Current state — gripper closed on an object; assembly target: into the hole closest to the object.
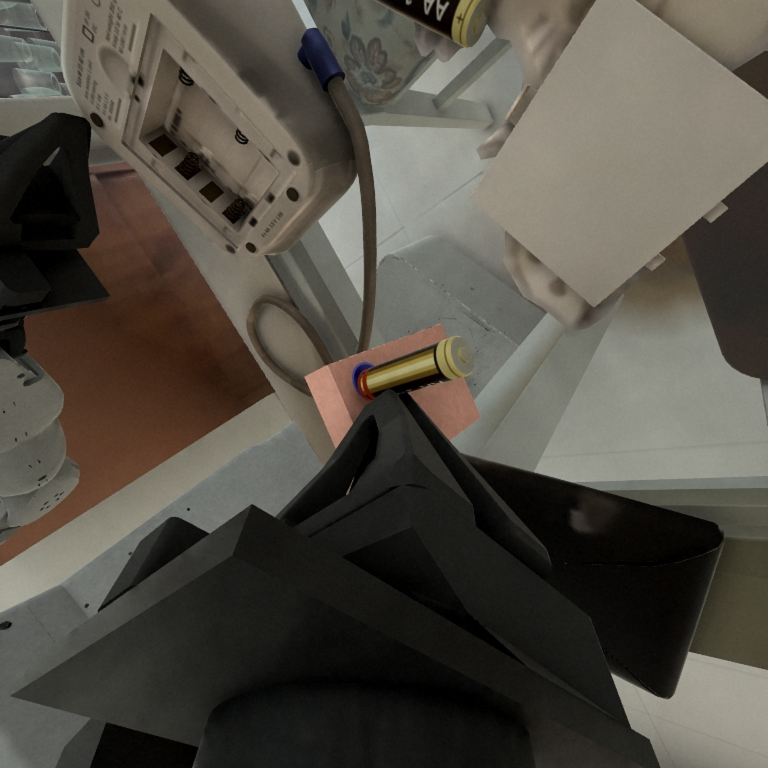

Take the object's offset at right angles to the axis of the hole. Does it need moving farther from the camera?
Yes.
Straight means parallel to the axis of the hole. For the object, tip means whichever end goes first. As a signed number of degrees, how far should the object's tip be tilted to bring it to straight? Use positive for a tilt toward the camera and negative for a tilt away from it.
-1.9°
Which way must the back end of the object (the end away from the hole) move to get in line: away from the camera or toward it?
Toward it
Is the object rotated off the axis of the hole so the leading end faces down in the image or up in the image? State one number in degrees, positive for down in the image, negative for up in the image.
-2.2
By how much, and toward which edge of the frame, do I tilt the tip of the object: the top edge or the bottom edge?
2.2° toward the bottom edge
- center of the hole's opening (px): (368, 380)
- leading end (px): (369, 386)
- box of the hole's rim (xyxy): [354, 364, 381, 397]
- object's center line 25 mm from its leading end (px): (411, 372)
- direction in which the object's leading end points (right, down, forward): [-0.67, 0.22, 0.71]
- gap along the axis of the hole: 3.2 mm
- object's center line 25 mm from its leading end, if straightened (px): (409, 370)
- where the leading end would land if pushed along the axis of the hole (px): (364, 387)
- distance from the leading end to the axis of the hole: 3.9 mm
